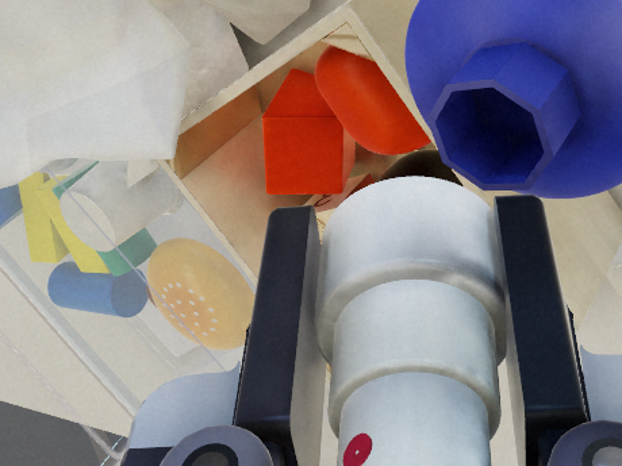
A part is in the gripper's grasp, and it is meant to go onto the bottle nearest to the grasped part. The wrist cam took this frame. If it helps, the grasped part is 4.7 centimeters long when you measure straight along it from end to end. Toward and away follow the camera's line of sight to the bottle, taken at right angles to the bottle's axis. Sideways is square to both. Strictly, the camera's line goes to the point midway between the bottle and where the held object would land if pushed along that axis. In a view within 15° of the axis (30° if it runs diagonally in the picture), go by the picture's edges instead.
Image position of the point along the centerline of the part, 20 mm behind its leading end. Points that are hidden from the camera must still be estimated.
(415, 350)
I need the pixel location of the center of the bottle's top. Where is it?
(488, 138)
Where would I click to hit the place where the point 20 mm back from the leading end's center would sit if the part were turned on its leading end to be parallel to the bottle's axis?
(344, 335)
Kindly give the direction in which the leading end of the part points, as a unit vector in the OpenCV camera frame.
[0.02, -0.58, 0.82]
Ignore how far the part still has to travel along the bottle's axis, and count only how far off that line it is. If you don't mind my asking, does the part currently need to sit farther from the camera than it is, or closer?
closer
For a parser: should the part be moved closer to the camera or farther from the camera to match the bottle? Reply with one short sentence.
It should be moved closer to the camera.
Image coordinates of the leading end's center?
(413, 247)
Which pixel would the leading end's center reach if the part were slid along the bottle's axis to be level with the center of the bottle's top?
(475, 166)
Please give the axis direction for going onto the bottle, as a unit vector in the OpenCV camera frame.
[0.49, -0.50, 0.71]
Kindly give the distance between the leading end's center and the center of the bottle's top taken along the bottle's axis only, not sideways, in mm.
23.4
